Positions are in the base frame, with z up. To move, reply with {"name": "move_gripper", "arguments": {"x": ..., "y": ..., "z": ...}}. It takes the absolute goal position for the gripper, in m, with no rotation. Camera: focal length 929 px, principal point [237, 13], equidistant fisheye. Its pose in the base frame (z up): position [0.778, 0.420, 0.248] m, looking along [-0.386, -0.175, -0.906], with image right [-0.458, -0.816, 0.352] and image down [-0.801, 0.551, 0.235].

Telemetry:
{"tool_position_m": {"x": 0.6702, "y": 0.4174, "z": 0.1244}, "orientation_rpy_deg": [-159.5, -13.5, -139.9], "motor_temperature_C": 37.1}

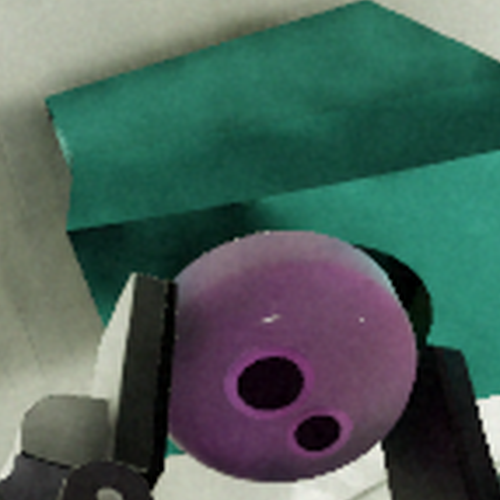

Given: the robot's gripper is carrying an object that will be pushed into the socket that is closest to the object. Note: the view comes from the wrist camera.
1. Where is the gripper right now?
{"x": 0.6702, "y": 0.4174, "z": 0.1244}
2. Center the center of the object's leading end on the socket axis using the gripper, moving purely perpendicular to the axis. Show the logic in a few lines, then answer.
Now at {"x": 0.6702, "y": 0.4174, "z": 0.1244}
Move by {"x": -0.0173, "y": -0.0008, "z": -0.0011}
x: 0.6702 - 0.0173 = 0.6529
y: 0.4174 - 0.0008 = 0.4166
z: 0.1244 - 0.0011 = 0.1233
Answer: {"name": "move_gripper", "arguments": {"x": 0.6529, "y": 0.4166, "z": 0.1233}}
